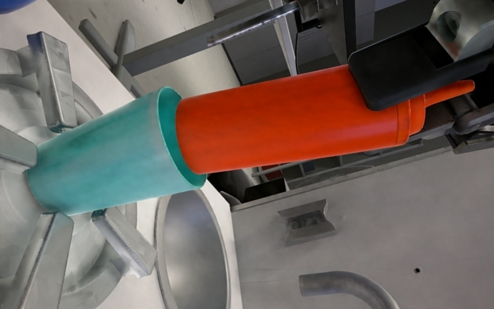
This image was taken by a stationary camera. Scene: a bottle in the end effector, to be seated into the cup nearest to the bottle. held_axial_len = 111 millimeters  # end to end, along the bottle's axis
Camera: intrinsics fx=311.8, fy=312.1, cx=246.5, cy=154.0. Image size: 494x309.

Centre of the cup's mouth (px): (185,137)
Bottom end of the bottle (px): (193,136)
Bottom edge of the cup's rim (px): (201,184)
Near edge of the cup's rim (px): (165,143)
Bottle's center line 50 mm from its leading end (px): (304,116)
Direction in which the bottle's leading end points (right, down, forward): [-0.96, 0.15, 0.24]
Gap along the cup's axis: 3.4 mm
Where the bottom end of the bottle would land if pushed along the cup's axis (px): (186,138)
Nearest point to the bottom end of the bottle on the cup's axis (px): (192,135)

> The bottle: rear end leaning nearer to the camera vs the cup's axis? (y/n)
Yes

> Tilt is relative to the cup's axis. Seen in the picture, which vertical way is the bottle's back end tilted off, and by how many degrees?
Down, 7.5°
